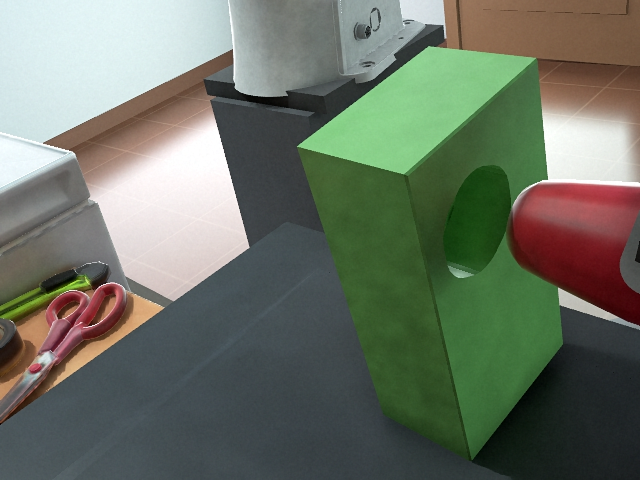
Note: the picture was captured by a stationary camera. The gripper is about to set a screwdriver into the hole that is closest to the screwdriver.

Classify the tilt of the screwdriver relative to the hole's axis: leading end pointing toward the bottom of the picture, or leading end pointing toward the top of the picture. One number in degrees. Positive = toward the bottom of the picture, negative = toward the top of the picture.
+1.0
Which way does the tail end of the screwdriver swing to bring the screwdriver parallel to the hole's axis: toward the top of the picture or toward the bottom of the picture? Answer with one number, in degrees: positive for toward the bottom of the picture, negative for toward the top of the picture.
+1.0
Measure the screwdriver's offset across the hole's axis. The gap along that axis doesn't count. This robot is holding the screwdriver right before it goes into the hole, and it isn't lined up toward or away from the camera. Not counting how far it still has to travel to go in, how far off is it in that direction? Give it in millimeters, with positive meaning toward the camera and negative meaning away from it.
+1.3 mm
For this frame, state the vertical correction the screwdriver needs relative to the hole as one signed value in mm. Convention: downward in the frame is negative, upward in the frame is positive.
-3.1 mm
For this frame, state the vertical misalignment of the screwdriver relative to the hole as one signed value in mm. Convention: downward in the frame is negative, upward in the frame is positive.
+3.1 mm
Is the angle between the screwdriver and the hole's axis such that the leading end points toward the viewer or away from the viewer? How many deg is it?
away, 0.3 degrees
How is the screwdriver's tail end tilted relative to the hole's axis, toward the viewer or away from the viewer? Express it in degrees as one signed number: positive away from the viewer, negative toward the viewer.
-0.3
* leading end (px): (520, 220)
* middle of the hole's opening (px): (478, 222)
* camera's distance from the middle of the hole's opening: 17.9 cm
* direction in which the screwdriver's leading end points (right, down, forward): [-0.71, -0.24, 0.67]
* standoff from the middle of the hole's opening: 10.9 mm
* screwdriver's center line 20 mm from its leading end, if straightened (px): (604, 243)
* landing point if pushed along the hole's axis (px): (479, 209)
